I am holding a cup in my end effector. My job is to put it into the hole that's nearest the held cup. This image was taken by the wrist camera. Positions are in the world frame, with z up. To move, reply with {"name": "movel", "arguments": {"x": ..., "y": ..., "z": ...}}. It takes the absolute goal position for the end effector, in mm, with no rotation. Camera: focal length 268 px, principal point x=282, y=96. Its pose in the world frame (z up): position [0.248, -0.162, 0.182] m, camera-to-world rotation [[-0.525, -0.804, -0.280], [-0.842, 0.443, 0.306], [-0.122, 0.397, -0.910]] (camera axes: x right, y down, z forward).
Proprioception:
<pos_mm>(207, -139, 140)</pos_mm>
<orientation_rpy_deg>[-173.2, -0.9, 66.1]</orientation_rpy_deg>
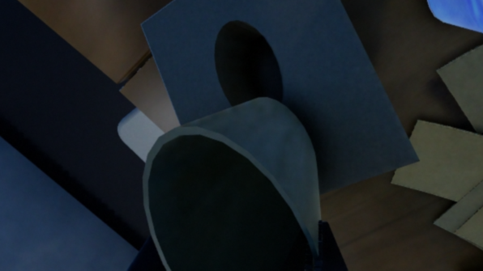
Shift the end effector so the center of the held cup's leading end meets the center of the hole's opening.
{"name": "movel", "arguments": {"x": 231, "y": -137, "z": 121}}
